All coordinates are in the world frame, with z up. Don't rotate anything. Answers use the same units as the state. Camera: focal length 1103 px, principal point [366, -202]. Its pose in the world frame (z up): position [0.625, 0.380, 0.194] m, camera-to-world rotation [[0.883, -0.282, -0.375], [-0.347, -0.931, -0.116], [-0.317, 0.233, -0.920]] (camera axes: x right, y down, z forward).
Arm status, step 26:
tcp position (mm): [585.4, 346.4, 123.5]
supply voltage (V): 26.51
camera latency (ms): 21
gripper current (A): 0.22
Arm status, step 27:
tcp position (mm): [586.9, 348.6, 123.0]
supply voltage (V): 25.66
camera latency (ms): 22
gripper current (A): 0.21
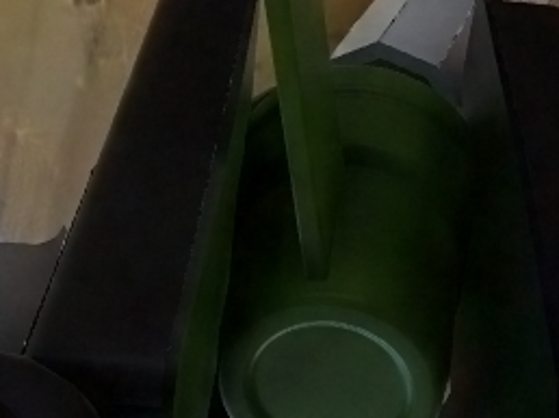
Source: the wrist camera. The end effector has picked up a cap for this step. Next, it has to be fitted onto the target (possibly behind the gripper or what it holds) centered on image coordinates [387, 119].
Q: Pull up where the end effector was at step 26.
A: [585.4, 346.4, 123.5]
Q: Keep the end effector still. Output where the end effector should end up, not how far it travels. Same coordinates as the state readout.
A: [586.9, 348.6, 123.0]
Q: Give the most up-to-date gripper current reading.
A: 0.21 A
